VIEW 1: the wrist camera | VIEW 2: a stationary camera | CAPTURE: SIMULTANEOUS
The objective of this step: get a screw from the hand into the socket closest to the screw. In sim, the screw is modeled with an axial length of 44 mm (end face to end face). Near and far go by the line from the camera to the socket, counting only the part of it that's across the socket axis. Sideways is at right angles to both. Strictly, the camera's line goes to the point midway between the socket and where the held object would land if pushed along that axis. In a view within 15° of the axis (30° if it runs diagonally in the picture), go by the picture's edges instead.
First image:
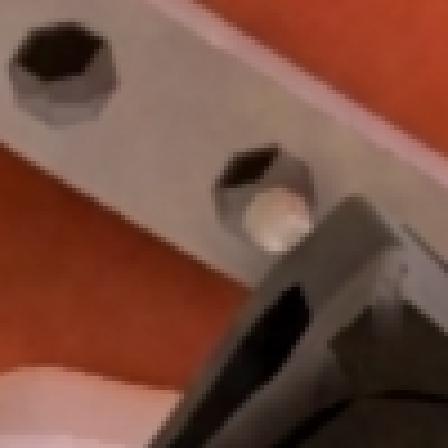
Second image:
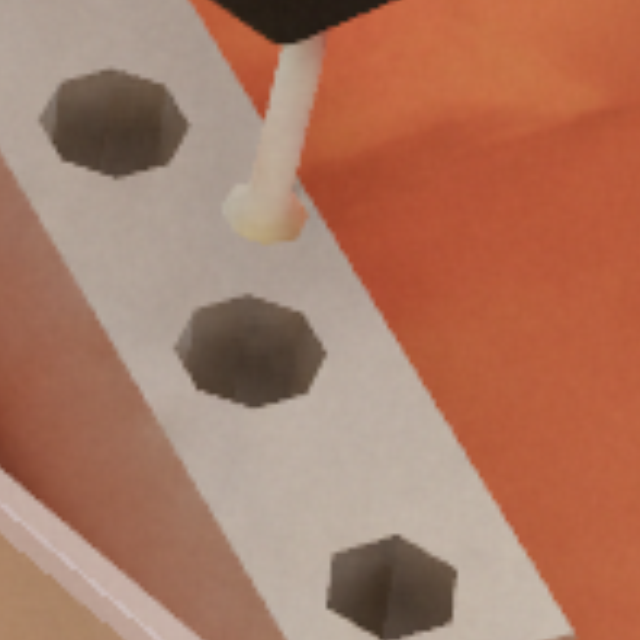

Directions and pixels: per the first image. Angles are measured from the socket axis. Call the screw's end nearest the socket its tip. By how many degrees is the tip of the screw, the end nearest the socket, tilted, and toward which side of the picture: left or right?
5° to the left
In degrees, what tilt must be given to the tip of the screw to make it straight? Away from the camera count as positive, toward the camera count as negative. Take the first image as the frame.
-6°
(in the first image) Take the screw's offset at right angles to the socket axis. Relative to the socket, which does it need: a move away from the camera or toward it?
away
